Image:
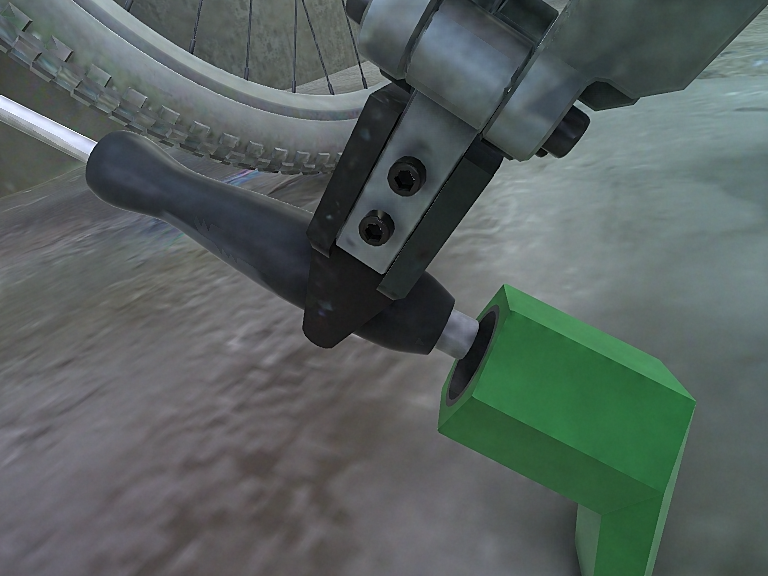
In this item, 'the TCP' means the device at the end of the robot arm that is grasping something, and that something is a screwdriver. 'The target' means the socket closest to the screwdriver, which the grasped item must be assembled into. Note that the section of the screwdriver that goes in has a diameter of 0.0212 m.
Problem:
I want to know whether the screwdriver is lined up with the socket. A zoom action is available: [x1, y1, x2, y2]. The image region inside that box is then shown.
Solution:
[130, 70, 510, 450]
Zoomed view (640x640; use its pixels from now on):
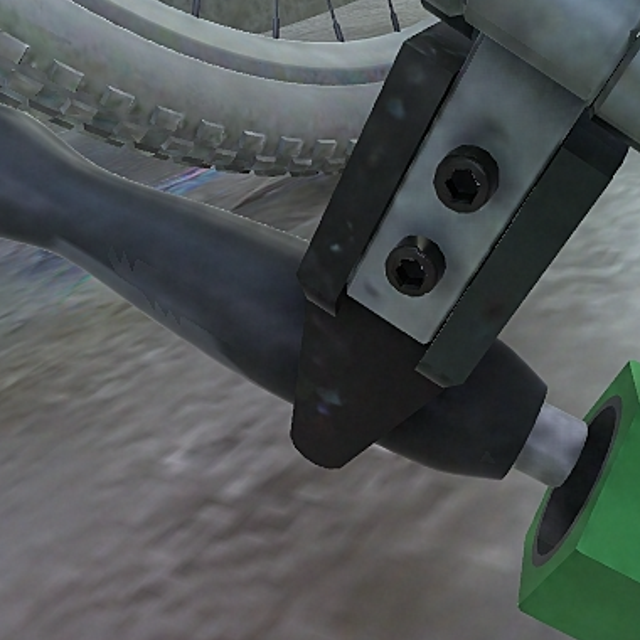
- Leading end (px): (571, 456)
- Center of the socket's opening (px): (575, 479)
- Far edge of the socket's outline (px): (561, 471)
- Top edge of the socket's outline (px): (611, 405)
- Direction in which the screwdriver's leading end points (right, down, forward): [0.90, 0.44, -0.03]
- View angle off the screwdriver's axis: 79 degrees
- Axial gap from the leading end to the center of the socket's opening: 1 mm
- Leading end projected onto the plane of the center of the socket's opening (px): (579, 460)
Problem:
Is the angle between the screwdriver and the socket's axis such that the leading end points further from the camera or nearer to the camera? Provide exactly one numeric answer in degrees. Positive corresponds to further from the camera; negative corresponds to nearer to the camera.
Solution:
0
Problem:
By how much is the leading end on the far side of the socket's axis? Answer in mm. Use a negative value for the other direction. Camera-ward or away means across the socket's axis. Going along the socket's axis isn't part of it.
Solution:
3
